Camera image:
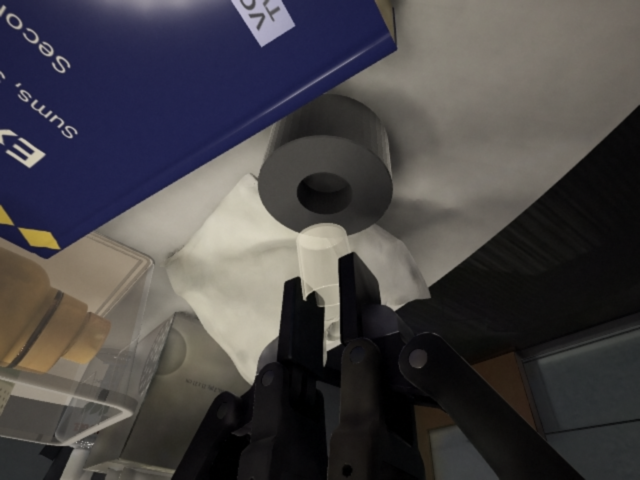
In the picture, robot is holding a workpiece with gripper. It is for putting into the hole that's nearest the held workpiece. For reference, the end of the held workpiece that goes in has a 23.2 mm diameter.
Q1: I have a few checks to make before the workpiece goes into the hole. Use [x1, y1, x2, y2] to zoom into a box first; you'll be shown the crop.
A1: [200, 130, 410, 340]
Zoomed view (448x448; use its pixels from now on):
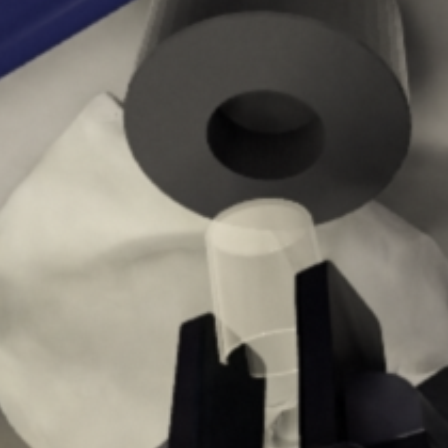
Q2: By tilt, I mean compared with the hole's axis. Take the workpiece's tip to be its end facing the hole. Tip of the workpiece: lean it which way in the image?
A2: Right
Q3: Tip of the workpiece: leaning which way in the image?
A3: Left
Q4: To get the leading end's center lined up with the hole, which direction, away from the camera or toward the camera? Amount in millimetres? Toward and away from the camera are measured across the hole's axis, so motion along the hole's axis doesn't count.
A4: toward, 0.3 mm
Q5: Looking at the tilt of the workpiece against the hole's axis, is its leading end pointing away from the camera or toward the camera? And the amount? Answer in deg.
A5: toward, 10°
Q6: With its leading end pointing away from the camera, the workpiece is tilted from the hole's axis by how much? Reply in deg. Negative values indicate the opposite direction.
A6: -10
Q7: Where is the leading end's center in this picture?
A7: (258, 226)
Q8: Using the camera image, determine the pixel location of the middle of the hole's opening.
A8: (265, 137)
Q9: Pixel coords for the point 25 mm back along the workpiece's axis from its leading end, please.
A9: (277, 335)
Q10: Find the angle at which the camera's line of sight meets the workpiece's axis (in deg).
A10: 59°
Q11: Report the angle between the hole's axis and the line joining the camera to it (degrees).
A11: 42°
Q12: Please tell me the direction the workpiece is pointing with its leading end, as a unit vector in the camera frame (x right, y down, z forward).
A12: [-0.15, -0.85, 0.50]
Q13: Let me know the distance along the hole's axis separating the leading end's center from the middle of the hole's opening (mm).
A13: 27.2 mm
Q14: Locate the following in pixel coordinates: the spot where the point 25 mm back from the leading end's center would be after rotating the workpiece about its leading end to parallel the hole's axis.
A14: (250, 325)
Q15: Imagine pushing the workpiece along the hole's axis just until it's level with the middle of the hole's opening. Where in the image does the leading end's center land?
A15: (265, 138)
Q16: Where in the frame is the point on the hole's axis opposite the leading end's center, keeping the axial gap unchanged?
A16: (258, 225)
